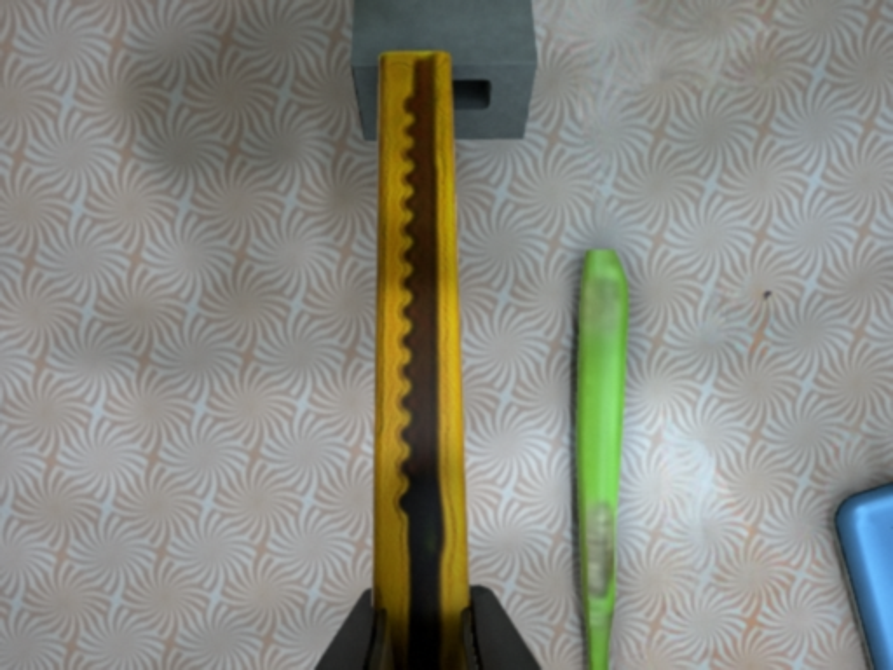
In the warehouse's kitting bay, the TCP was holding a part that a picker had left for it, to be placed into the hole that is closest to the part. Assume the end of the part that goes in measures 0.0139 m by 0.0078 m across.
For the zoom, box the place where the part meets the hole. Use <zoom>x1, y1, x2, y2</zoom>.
<zoom>250, 0, 610, 360</zoom>
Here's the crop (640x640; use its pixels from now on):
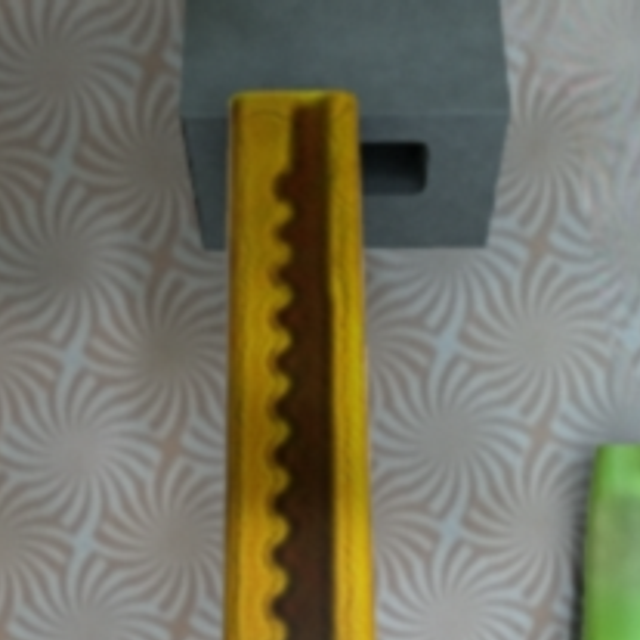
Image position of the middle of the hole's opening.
(367, 169)
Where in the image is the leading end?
(294, 112)
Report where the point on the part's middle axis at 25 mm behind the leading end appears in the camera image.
(296, 309)
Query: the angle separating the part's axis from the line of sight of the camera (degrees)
47
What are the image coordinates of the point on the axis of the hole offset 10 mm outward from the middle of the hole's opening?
(370, 234)
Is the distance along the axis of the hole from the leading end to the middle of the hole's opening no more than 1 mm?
No
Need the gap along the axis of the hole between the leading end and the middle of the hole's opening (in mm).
3.7
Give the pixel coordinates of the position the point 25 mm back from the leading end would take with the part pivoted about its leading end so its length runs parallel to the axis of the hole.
(294, 296)
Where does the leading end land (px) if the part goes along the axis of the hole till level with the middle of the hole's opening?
(294, 87)
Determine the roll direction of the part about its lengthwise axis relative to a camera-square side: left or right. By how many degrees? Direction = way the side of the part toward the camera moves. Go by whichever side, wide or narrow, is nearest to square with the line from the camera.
2 degrees left
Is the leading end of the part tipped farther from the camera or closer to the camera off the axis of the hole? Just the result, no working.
Closer
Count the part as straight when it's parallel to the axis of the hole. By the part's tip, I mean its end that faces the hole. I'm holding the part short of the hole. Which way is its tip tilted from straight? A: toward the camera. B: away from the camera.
A
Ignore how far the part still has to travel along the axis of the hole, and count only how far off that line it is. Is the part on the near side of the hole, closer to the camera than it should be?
Yes
